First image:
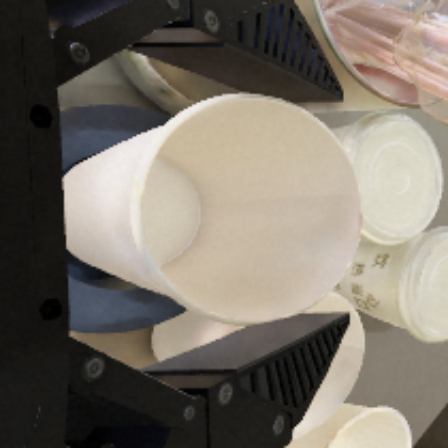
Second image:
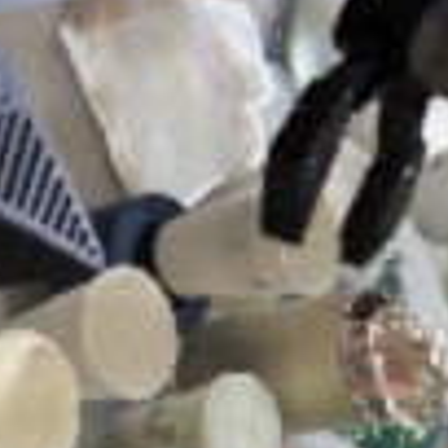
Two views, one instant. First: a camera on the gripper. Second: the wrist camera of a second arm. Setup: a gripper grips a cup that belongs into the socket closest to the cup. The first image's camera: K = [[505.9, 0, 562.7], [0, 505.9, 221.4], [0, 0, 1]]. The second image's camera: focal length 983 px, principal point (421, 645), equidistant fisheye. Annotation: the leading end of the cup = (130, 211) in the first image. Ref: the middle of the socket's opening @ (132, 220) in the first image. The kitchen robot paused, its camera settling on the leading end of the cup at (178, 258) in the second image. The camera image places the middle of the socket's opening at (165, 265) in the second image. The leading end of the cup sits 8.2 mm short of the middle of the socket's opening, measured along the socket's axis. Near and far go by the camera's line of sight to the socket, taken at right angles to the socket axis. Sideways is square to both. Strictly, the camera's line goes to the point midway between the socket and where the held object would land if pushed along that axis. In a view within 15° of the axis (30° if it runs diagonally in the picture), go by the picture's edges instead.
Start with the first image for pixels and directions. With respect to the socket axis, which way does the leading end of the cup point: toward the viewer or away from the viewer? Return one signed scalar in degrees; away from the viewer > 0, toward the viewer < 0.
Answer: 1
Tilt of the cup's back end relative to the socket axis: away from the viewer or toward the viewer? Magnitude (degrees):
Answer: Toward, 1°
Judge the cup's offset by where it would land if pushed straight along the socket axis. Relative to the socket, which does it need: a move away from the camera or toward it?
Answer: away
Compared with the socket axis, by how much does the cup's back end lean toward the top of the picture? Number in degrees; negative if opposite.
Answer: 4
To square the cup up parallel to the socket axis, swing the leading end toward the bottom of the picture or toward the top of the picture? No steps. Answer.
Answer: Up
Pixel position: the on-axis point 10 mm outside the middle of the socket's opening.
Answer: (144, 221)
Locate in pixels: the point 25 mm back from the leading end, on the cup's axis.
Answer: (160, 211)
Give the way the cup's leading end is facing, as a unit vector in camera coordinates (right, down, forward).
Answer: [-0.89, 0.00, 0.46]
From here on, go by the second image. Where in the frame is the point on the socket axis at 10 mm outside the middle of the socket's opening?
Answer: (176, 263)
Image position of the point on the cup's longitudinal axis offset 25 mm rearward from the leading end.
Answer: (209, 251)
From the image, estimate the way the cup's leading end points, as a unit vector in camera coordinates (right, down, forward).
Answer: [-0.92, -0.03, 0.39]
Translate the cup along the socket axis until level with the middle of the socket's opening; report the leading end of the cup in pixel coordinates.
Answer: (169, 260)
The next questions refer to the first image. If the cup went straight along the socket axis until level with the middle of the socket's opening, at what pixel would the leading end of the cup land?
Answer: (121, 210)
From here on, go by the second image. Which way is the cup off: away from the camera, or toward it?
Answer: away
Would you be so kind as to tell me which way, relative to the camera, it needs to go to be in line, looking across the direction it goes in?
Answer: Toward the camera
